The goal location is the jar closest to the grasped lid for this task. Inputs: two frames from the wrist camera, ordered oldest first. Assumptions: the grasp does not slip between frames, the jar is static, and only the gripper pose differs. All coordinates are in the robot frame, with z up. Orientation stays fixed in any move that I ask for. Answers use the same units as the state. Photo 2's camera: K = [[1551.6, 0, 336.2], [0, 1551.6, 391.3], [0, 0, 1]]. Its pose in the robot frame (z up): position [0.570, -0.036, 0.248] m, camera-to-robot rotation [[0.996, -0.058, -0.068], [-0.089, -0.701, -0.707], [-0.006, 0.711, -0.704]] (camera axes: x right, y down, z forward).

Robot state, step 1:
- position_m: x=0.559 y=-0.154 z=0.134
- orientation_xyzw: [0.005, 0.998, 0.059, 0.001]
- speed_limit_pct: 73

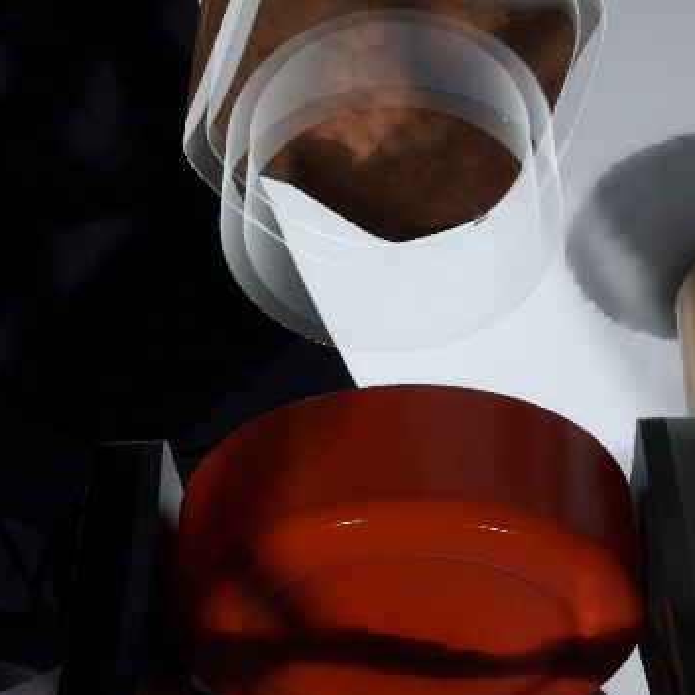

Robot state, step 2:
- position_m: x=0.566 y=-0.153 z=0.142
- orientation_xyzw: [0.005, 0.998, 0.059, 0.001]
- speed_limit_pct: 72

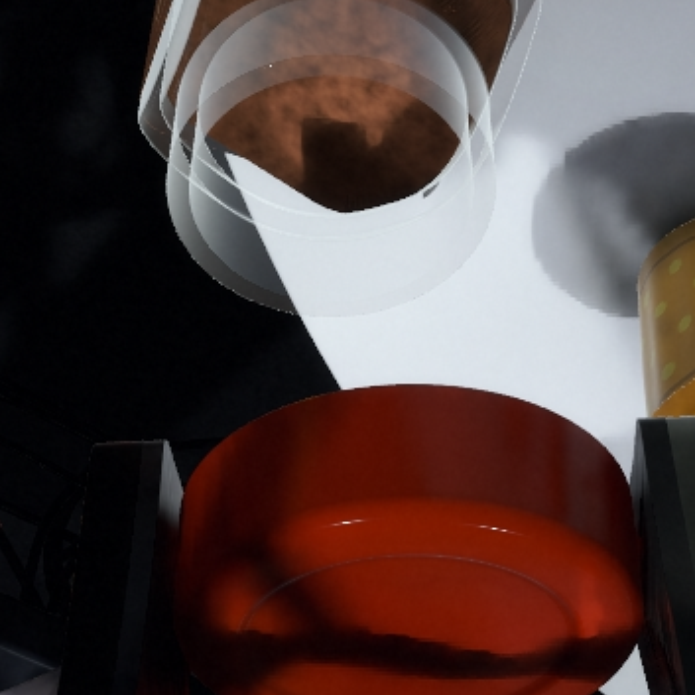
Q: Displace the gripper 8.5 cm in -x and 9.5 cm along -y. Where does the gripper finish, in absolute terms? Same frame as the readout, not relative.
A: x=0.481 y=-0.248 z=0.142
